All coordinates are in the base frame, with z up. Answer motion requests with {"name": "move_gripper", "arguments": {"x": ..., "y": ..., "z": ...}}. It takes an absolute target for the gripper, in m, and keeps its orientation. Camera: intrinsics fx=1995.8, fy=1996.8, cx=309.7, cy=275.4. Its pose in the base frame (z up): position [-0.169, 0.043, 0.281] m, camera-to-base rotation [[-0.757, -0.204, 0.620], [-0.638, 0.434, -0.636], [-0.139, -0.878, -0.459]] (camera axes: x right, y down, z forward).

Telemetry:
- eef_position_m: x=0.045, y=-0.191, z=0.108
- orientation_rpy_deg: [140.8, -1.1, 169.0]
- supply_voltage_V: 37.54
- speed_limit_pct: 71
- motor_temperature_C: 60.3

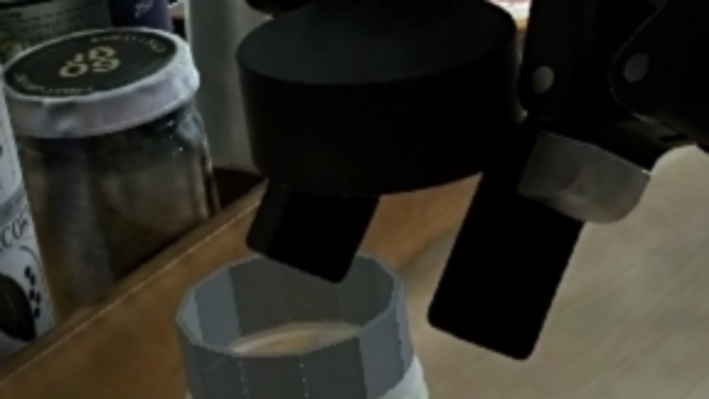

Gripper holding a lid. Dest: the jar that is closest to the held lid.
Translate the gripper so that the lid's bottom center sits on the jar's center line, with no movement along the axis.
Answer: {"name": "move_gripper", "arguments": {"x": 0.065, "y": -0.181, "z": 0.108}}
